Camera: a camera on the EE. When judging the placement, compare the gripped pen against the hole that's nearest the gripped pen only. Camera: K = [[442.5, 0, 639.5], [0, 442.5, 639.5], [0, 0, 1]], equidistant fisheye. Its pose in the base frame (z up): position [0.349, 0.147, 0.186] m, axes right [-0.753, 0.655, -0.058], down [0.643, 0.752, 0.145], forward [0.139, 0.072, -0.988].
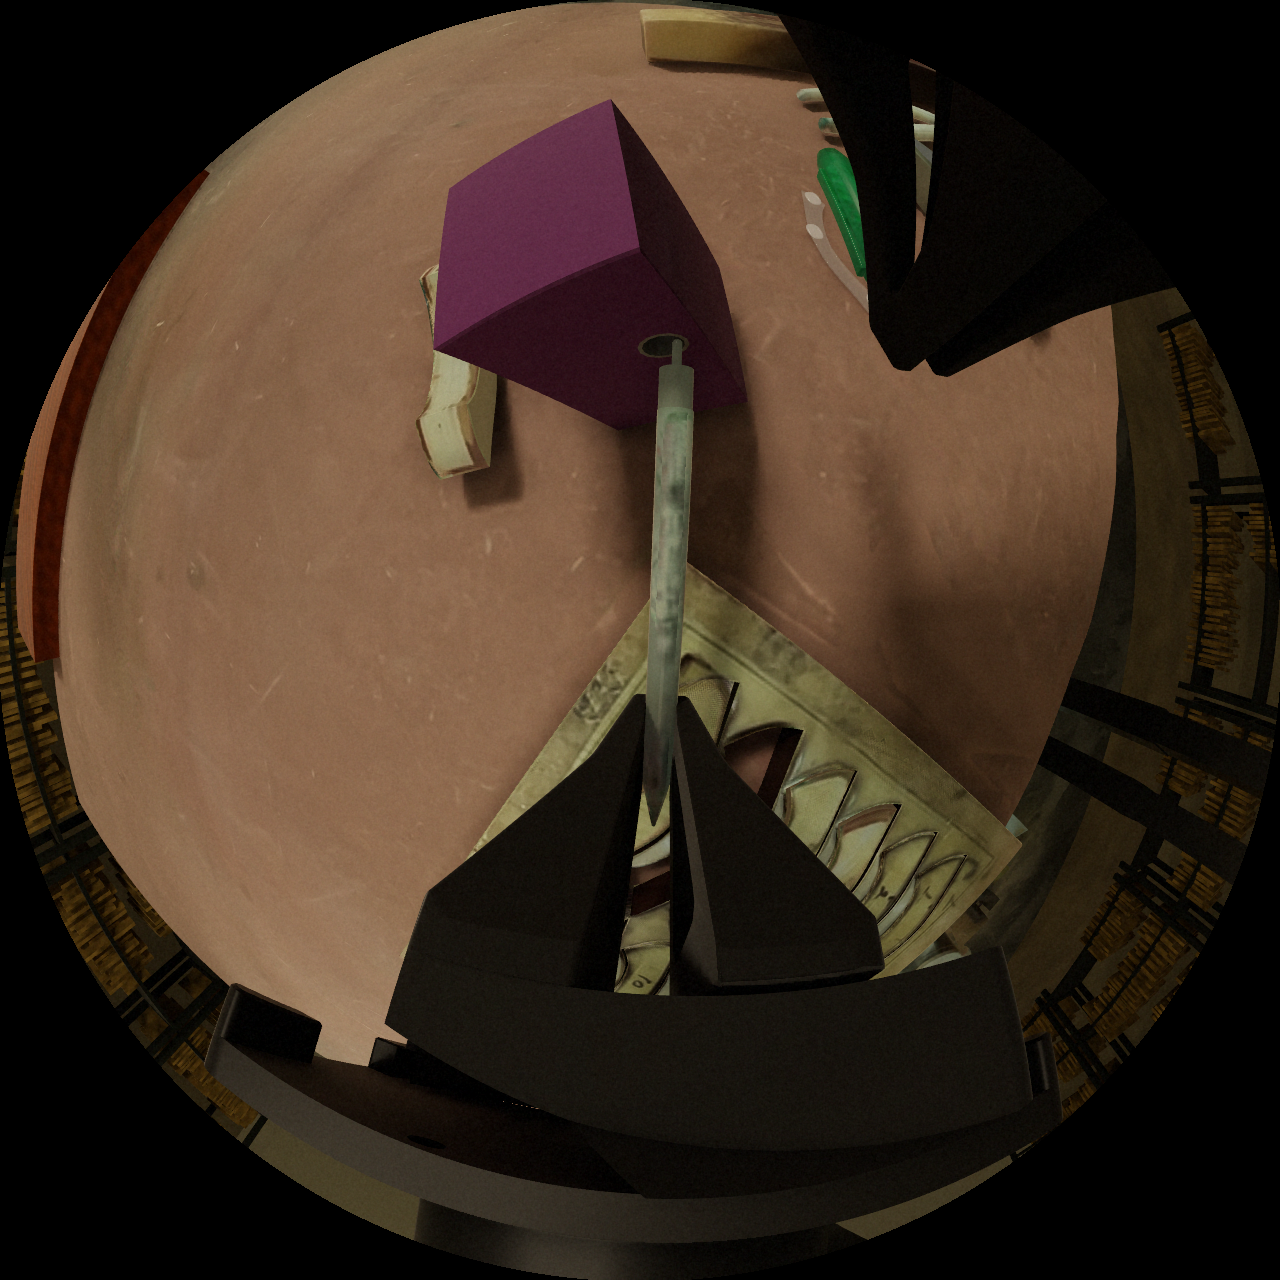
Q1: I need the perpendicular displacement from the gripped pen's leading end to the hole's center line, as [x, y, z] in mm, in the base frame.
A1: [2.2, -1.5, -8.0]
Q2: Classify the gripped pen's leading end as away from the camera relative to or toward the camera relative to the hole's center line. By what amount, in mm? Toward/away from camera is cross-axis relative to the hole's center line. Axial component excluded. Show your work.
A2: Leading end at (677, 339), hole at (663, 346)
Gap along the axis ≈ 3.2 mm
Pushed straight in, it lands at (675, 327)
Its miss has a component of 16.7 px toward the camera
Scale that way ≈ 2.14 px/mm
Offset = 16.7 / 2.14 = 7.8 mm
Final answer: toward, 7.8 mm
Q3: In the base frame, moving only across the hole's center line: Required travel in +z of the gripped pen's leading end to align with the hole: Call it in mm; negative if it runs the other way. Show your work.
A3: Move right ≈ -3.3 mm, along [-0.82, 0.57, 0.08]
Move away from the camera ≈ 7.8 mm, along [-0.06, 0.04, -1.00]
z: -3.3 × 0.08 + 7.8 × -1.0 = -8.1 mm
Final answer: -8.1
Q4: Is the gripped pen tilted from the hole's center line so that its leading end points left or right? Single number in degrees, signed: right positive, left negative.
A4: +10
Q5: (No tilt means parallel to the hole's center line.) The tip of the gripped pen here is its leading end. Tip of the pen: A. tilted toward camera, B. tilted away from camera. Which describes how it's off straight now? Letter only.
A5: A
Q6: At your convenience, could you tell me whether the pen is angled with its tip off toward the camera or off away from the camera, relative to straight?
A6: Toward
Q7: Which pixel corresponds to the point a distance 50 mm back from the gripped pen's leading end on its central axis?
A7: (668, 567)
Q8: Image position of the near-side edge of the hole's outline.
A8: (661, 335)
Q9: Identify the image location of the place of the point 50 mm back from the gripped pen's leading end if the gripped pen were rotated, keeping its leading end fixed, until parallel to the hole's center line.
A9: (708, 569)
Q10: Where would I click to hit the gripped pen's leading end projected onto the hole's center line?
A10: (665, 357)
